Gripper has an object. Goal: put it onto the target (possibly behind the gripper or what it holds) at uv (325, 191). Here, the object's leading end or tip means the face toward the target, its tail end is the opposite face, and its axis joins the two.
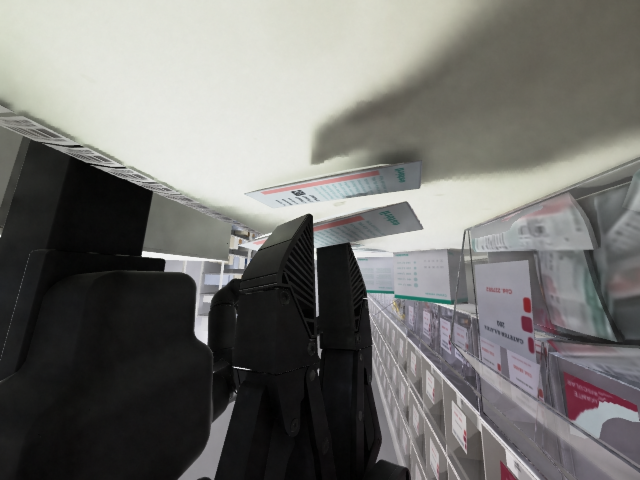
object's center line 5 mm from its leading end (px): (315, 234)
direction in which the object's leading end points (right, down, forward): [0.03, -0.95, 0.32]
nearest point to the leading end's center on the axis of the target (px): (324, 229)
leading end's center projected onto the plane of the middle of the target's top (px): (317, 188)
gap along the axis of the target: 28 mm

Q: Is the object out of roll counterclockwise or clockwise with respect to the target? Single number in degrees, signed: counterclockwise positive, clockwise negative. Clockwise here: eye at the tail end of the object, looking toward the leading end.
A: 11

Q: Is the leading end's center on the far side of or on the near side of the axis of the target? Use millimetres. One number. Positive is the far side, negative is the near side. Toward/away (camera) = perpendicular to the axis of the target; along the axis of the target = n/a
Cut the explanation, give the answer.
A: -5
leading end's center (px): (316, 227)

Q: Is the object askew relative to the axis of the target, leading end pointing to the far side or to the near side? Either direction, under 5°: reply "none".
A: far side
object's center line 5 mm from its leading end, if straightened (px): (316, 234)
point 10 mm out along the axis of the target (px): (325, 204)
